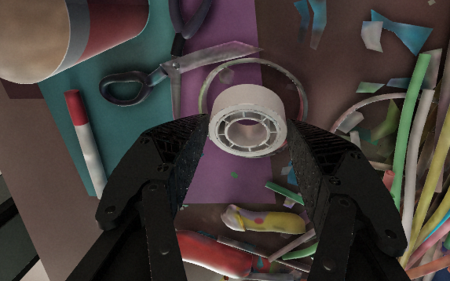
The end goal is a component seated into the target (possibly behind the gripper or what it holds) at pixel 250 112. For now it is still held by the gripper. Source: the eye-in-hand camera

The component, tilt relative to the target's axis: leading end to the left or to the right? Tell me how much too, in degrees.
8° left
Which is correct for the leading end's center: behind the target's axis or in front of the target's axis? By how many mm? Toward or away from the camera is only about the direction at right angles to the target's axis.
5.5 mm in front
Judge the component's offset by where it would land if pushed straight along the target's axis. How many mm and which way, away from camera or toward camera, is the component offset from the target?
5.5 mm toward the camera.
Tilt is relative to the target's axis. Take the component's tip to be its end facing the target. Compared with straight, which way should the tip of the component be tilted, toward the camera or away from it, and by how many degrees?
Away from the camera, 17°
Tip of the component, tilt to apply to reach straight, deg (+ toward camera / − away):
-17°
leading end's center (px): x=248, y=112
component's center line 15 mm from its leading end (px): x=247, y=127
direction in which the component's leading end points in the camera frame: [0.08, -0.65, 0.75]
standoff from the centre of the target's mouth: 12.3 mm
